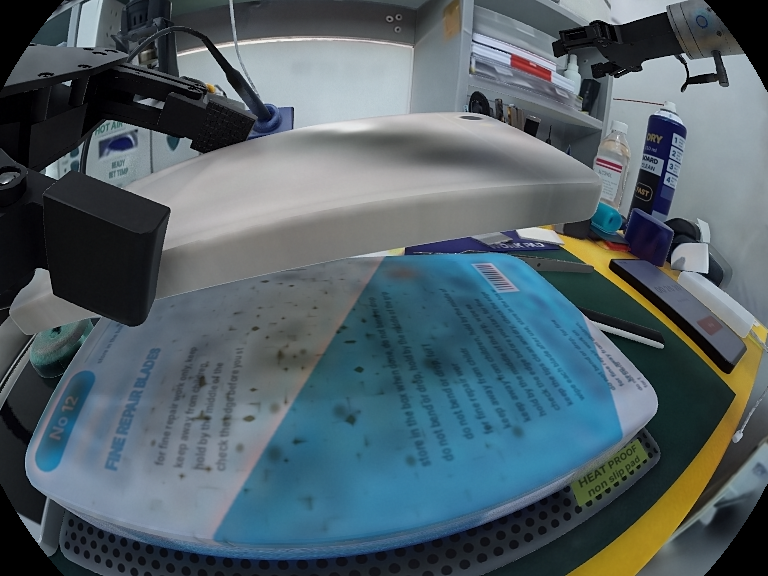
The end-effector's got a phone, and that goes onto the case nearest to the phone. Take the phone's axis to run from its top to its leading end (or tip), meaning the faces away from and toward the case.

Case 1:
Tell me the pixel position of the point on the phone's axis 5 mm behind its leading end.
(252, 179)
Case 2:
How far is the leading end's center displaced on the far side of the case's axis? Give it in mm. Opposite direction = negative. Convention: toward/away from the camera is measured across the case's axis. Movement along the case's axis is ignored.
13
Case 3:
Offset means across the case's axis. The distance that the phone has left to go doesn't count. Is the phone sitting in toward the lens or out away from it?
out
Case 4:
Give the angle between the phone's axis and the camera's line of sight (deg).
69
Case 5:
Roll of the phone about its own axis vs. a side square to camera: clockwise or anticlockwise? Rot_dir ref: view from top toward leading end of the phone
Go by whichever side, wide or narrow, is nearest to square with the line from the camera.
Clockwise
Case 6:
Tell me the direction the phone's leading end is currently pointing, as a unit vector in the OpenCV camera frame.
[0.07, 0.72, 0.69]
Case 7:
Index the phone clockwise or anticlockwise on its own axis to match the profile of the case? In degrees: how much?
0 degrees
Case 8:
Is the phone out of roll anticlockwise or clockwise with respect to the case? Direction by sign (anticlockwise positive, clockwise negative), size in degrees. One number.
0
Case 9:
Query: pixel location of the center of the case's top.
(336, 340)
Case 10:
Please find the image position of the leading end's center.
(258, 197)
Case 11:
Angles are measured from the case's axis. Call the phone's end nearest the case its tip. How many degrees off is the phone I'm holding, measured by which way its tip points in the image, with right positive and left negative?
10°
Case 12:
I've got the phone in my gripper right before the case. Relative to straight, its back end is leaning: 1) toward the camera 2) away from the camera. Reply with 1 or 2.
1
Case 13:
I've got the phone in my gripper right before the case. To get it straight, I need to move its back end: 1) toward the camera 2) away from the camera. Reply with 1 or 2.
2
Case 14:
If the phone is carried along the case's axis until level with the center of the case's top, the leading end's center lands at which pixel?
(275, 319)
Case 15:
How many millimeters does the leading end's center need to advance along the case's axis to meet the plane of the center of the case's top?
37 mm
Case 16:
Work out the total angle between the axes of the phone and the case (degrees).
14
